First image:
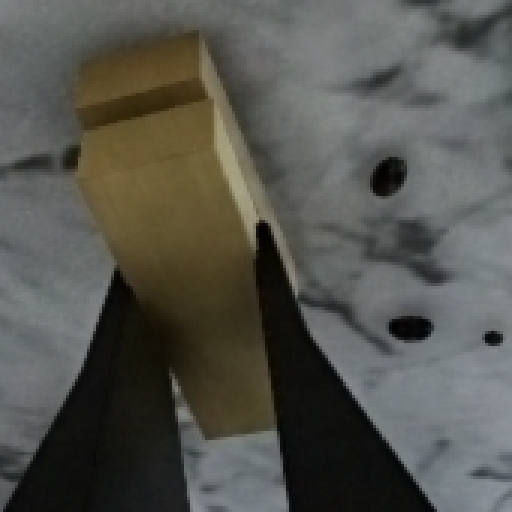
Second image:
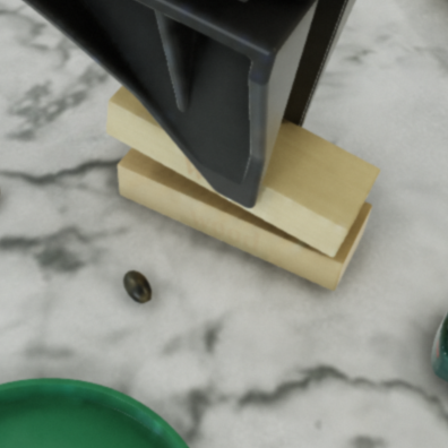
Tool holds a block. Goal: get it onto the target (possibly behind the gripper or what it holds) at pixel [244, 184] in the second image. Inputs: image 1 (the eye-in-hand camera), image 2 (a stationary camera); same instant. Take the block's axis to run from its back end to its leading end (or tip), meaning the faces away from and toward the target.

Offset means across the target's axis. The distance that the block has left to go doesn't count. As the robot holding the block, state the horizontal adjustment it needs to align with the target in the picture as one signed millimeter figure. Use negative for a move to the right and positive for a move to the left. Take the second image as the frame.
-3 mm

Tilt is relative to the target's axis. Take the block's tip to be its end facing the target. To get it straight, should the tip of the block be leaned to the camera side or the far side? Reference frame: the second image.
Lean it 4° to the camera side.

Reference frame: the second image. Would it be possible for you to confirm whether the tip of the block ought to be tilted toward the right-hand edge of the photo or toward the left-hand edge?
It ought to be tilted toward the right-hand edge.

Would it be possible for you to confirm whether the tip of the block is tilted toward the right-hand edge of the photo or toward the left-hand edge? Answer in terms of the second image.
It is tilted toward the left-hand edge.
